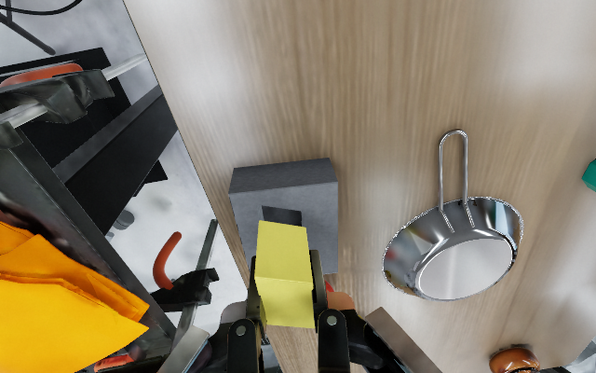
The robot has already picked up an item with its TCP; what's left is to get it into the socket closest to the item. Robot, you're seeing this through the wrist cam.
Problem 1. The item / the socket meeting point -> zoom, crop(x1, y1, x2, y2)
crop(120, 140, 350, 370)
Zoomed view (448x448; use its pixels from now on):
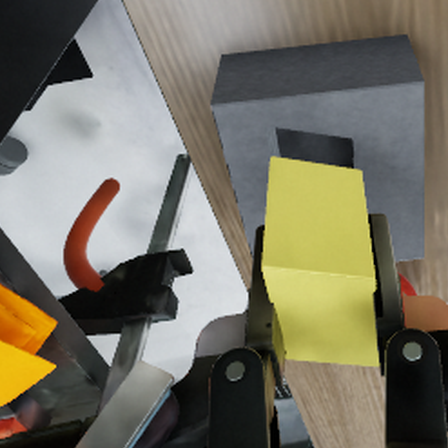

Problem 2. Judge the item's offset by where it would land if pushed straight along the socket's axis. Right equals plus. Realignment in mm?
-2.0 mm

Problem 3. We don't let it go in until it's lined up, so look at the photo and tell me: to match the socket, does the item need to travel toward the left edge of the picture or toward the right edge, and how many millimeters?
Toward the left edge, 2.0 mm

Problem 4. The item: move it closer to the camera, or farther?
Farther

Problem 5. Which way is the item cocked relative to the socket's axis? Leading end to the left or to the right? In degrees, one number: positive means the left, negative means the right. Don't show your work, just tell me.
-1

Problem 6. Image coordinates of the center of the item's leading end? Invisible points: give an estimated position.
(323, 208)

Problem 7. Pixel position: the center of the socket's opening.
(315, 177)

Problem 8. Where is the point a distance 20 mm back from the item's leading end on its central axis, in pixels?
(325, 259)

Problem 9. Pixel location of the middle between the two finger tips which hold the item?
(324, 241)

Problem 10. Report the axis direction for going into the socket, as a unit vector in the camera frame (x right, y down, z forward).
[-0.08, -0.56, 0.83]

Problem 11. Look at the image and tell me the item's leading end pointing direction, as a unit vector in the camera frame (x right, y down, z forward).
[-0.06, -0.55, 0.83]

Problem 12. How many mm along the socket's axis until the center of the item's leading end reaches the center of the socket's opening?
23.5 mm

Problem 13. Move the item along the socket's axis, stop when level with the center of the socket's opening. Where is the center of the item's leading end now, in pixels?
(320, 159)

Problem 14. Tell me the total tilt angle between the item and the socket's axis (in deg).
1
